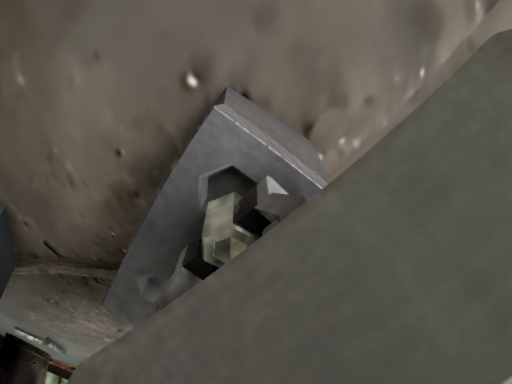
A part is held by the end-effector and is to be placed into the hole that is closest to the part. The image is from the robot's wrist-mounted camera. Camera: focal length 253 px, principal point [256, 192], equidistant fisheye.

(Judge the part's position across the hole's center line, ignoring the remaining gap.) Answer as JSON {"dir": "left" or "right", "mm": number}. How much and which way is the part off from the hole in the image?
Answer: {"dir": "right", "mm": 4}
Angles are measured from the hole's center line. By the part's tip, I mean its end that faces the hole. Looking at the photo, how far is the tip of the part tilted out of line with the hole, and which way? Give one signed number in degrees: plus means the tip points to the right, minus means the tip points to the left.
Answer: -8°
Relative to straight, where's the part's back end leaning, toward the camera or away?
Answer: It's leaning away from the camera.
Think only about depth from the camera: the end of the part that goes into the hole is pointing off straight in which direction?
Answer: Toward the camera
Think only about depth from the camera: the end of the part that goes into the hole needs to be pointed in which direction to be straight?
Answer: Away from the camera
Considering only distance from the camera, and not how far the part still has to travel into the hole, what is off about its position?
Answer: It is too far from the camera
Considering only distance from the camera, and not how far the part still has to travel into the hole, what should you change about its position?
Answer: Move it closer to the camera
